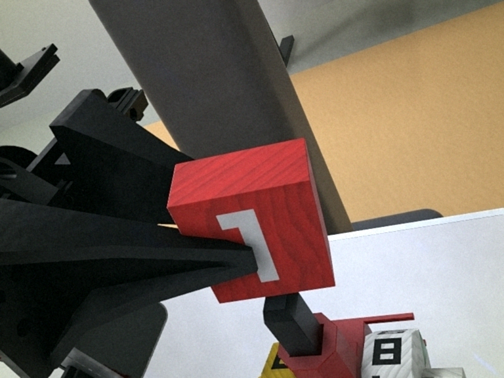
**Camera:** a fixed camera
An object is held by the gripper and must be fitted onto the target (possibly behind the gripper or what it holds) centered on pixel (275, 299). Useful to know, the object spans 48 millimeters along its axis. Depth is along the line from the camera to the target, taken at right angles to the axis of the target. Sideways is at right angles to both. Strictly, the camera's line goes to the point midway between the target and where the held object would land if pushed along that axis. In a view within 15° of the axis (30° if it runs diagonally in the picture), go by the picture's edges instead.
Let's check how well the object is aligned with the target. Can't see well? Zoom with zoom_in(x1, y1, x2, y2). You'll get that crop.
zoom_in(200, 170, 390, 360)
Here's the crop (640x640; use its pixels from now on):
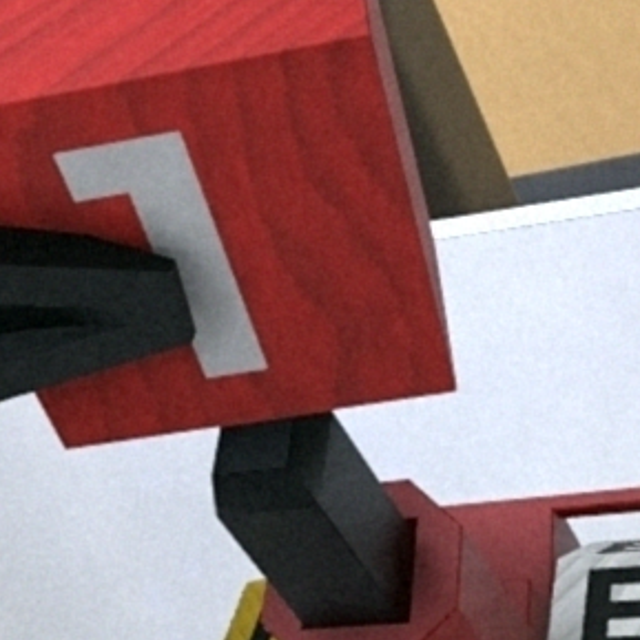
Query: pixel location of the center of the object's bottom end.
(253, 346)
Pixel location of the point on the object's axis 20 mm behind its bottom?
(206, 221)
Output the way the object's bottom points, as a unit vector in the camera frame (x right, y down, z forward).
[0.26, 0.72, 0.65]
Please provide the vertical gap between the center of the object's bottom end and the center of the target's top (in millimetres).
6.5
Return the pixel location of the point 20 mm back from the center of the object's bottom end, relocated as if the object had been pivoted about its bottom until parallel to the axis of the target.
(168, 223)
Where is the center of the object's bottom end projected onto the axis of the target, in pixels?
(228, 400)
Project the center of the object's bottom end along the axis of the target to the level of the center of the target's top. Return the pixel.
(279, 382)
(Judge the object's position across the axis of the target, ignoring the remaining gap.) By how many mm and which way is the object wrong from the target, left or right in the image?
5.3 mm right
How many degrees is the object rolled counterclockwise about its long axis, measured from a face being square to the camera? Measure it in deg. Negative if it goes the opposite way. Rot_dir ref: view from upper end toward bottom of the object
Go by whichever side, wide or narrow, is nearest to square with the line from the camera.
-15
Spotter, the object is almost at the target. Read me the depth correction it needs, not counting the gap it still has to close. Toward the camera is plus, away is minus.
+4.2 mm
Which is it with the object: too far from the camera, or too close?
Too far from the camera, 4.2 mm.
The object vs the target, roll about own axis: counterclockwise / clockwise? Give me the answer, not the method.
counterclockwise
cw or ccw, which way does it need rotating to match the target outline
cw
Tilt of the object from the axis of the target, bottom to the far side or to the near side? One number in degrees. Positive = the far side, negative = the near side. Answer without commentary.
+8
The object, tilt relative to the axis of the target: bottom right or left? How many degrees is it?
9° left
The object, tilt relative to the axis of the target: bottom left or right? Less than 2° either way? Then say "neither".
left
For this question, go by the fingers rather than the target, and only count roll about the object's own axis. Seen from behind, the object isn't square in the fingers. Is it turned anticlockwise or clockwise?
anticlockwise
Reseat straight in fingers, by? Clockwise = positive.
+13°
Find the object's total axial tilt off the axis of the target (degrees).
12
